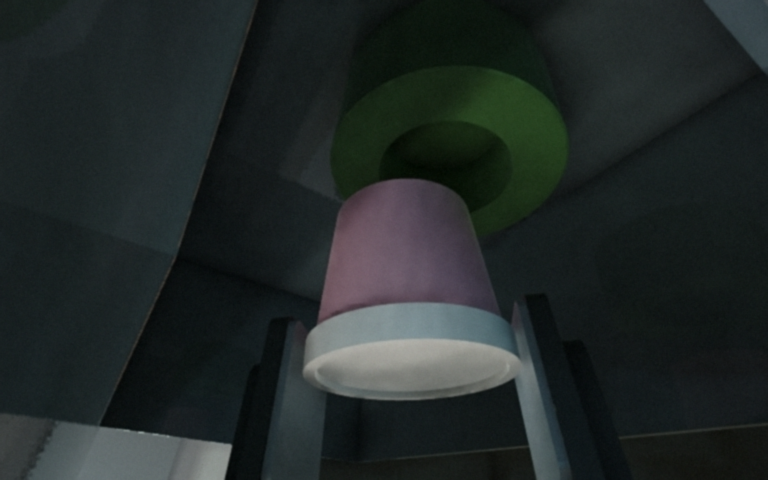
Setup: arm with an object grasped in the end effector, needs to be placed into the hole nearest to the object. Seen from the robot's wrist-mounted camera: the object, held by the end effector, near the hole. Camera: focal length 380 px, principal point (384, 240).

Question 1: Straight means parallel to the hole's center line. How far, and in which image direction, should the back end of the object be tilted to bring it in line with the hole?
5° to the left

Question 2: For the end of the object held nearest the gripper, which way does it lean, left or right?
right

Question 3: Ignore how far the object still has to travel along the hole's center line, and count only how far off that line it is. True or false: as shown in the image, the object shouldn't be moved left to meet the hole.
True

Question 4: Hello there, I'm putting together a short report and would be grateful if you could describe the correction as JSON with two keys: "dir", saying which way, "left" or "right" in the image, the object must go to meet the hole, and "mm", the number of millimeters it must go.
{"dir": "right", "mm": 14.7}

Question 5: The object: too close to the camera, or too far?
Too close

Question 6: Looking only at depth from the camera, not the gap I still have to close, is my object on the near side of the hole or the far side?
It's on the near side.

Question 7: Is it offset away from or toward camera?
Toward
